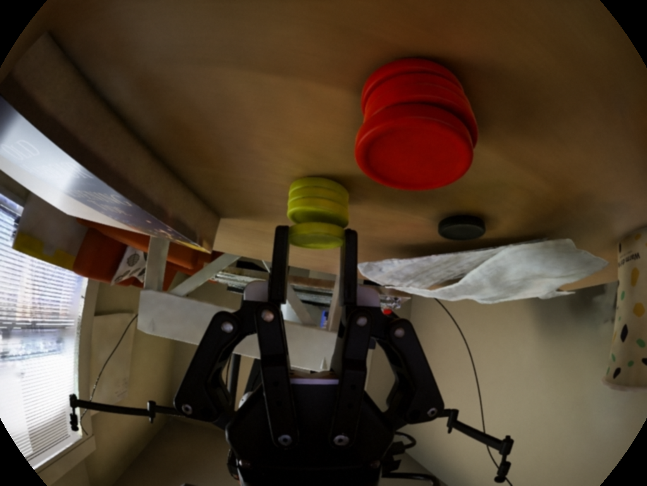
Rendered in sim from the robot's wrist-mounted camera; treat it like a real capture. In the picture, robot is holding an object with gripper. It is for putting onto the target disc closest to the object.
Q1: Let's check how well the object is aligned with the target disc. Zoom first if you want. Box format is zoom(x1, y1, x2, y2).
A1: zoom(270, 180, 380, 290)
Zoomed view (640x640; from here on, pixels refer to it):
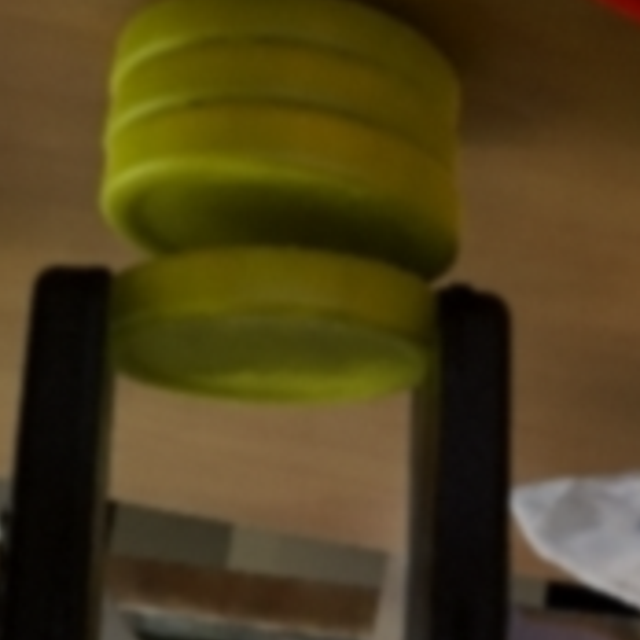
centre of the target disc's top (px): (277, 240)
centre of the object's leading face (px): (271, 303)
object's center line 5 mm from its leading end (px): (270, 357)
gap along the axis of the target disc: 4 mm
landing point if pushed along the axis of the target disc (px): (278, 263)
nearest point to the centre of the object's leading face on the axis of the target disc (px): (270, 282)
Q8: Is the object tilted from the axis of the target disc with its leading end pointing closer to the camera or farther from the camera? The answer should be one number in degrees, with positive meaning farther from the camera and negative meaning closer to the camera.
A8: 0
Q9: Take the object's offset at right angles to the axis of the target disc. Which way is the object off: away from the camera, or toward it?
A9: away
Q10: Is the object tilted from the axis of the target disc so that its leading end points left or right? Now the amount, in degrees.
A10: left, 7°
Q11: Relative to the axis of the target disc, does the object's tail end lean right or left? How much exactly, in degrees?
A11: right, 7°
